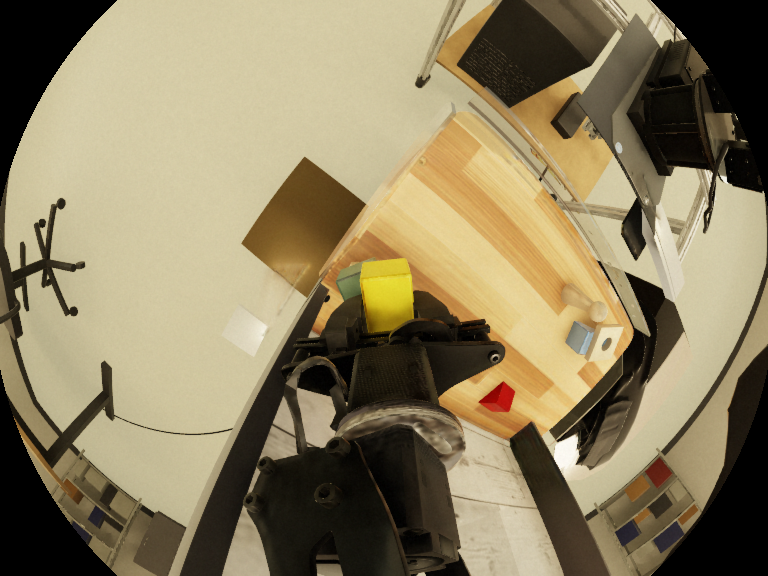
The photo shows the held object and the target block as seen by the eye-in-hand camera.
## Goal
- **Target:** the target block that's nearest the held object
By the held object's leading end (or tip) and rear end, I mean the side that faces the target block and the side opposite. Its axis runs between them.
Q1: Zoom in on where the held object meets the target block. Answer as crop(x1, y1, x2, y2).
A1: crop(260, 200, 440, 380)
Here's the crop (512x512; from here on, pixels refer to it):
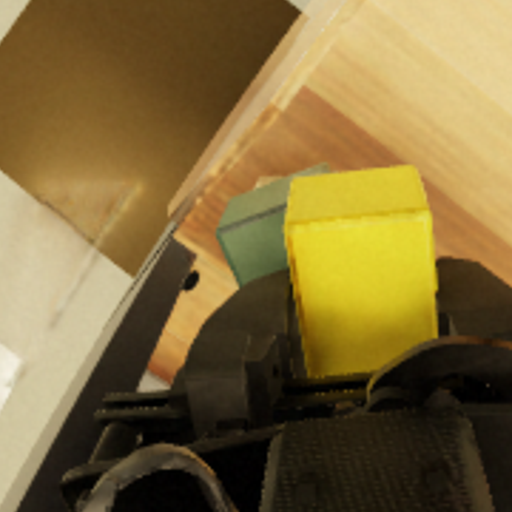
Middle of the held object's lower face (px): [368, 291]
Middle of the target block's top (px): [292, 266]
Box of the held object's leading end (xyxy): [290, 162, 436, 403]
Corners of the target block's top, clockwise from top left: [211, 230], [328, 188], [371, 301], [259, 338]
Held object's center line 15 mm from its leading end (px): [370, 322]
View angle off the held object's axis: 27°
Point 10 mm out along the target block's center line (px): [290, 282]
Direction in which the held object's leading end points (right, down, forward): [-0.01, -0.40, 0.92]
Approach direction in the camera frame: [-0.03, -0.33, 0.94]
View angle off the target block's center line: 21°
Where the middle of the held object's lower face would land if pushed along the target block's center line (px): [367, 287]
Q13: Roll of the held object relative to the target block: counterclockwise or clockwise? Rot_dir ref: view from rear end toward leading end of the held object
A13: Clockwise
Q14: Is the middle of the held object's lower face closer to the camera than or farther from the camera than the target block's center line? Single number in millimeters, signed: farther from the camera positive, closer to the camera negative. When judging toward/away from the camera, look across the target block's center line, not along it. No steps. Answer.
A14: 5
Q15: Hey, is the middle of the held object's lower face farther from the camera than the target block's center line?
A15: Yes
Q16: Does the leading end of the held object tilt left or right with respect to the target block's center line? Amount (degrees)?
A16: 1° right
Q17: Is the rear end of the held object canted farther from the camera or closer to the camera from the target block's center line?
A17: Farther
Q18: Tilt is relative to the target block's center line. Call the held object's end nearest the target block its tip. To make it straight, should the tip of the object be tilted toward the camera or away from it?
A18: The tip should be tilted 4° away from the camera.
